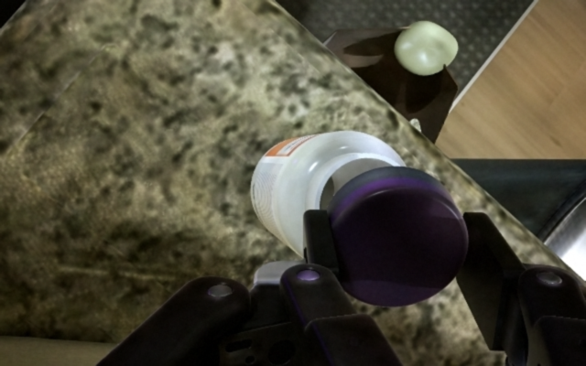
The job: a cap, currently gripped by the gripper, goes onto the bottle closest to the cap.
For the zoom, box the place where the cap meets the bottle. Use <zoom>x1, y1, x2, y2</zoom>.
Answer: <zoom>230, 50, 500, 320</zoom>
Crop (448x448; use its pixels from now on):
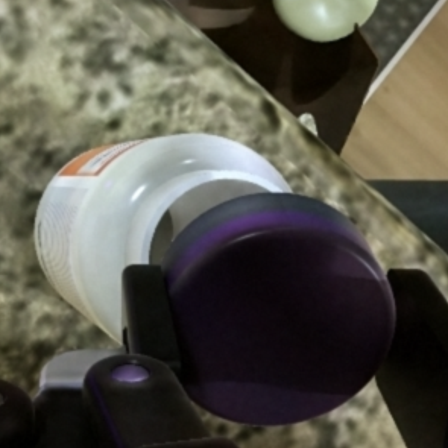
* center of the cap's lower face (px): [264, 292]
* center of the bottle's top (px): [228, 260]
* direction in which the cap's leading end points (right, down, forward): [-0.02, -0.44, 0.90]
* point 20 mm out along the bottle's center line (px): [265, 270]
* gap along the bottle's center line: 13.6 mm
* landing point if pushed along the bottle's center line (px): [239, 284]
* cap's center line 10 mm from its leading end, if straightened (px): [285, 299]
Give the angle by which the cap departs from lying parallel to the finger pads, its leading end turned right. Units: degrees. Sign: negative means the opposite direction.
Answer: -1
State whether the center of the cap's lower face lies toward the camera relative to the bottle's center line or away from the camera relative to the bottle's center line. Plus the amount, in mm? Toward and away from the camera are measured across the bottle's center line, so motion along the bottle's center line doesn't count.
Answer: 3.4 mm away
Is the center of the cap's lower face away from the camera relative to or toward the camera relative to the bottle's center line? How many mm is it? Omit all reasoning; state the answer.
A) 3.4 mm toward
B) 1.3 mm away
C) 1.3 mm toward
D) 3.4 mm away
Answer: D
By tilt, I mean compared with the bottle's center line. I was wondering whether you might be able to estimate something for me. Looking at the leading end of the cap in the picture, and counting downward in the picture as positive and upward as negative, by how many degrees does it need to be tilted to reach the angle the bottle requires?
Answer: +25°
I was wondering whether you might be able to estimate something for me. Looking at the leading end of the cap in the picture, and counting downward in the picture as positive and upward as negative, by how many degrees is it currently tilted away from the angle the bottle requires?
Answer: -25°
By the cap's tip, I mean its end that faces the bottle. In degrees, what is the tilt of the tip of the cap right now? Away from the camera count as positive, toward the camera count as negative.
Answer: +2°
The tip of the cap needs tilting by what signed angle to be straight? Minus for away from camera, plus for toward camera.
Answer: +2°
